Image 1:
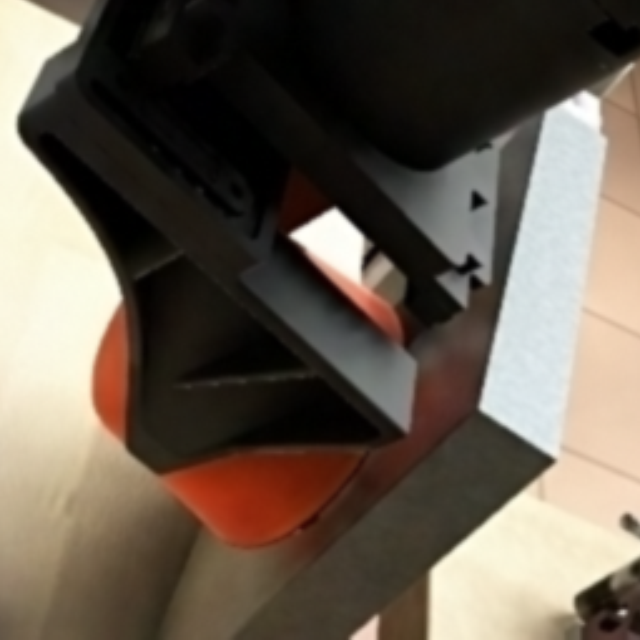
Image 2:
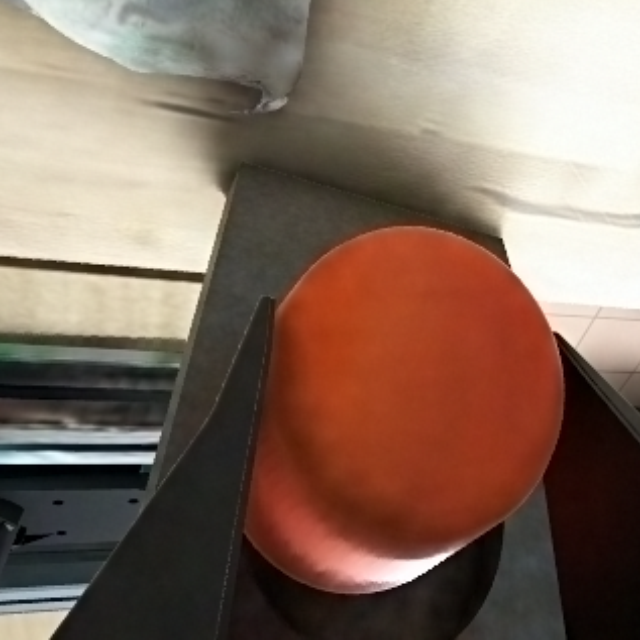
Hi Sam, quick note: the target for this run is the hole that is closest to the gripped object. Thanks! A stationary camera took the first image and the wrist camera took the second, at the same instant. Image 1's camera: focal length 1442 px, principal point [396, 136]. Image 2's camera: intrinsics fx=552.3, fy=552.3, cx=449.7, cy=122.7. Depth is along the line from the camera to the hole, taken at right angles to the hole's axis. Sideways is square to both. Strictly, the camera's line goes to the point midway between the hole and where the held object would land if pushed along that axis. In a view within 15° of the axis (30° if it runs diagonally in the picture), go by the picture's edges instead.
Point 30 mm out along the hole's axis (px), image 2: [431, 410]
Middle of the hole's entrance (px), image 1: [363, 400]
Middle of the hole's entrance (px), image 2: [380, 471]
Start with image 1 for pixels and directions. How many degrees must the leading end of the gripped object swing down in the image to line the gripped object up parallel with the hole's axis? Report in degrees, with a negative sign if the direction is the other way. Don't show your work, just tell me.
-2
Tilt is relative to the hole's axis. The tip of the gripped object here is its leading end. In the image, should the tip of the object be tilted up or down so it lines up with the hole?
up
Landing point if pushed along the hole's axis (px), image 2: [350, 436]
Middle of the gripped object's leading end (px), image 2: [366, 413]
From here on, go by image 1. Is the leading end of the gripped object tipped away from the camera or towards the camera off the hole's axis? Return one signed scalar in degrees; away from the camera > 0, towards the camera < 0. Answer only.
+17
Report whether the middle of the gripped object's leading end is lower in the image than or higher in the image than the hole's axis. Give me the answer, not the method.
Lower
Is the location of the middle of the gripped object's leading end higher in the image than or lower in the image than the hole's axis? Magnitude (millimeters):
12.0 mm lower
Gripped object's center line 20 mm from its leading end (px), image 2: [386, 388]
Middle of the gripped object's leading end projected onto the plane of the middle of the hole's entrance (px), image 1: [339, 440]
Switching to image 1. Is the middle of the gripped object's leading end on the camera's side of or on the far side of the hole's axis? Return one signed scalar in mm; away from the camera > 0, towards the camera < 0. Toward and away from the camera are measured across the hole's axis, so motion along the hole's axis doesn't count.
-0.3
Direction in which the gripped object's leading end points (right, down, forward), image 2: [-0.33, 0.66, 0.67]
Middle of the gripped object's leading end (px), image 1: [303, 417]
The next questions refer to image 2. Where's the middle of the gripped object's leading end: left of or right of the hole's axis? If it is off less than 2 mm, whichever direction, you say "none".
Left
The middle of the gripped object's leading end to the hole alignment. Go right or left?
Right
